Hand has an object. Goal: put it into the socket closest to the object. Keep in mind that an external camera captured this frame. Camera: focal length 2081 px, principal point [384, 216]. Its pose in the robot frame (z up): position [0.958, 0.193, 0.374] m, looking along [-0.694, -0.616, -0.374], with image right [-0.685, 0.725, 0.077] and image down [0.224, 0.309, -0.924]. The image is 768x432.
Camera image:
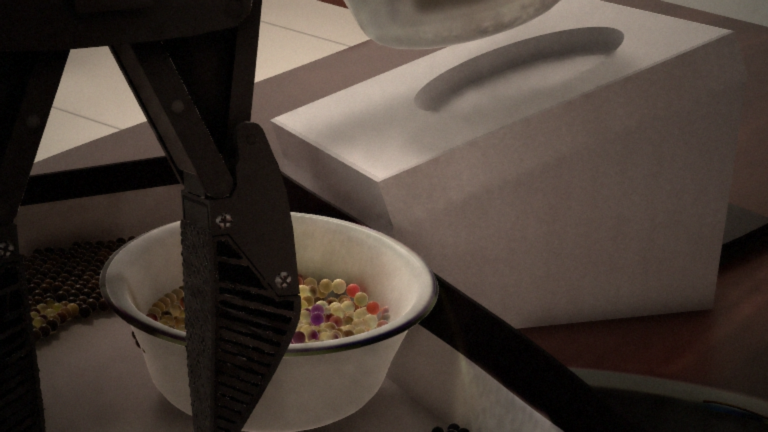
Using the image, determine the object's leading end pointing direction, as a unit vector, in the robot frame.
[-0.14, 0.31, -0.94]
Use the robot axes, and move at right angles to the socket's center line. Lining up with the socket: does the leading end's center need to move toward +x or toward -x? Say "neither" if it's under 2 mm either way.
-x
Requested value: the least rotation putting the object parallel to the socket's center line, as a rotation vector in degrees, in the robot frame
[2, 4, 1]
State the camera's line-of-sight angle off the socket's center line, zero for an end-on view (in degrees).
76.1
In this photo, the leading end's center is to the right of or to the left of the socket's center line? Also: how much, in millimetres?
12.0 mm left
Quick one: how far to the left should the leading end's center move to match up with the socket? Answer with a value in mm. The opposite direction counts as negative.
-12.0
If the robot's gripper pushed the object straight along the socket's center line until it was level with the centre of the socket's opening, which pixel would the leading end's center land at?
[489, 79]
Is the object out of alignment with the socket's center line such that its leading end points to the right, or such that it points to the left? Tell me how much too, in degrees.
4.1° left
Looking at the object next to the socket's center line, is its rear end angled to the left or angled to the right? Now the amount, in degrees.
4.1° right
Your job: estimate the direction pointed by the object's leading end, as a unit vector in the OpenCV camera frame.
[0.25, 0.93, 0.26]
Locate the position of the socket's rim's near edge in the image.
[526, 94]
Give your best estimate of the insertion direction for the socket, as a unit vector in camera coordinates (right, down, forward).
[0.32, 0.90, 0.29]
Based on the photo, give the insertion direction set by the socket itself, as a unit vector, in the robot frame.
[-0.21, 0.33, -0.92]
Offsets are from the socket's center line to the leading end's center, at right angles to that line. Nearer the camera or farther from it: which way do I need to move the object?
Farther from it.
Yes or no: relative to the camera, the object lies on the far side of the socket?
No
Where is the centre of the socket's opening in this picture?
[517, 67]
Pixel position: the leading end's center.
[473, 29]
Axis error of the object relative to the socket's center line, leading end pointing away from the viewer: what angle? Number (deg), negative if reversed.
-1.7
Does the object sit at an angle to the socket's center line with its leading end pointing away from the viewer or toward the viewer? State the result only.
toward
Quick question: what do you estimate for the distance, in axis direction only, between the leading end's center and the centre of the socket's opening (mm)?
21.1
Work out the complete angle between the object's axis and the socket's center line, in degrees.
4.4
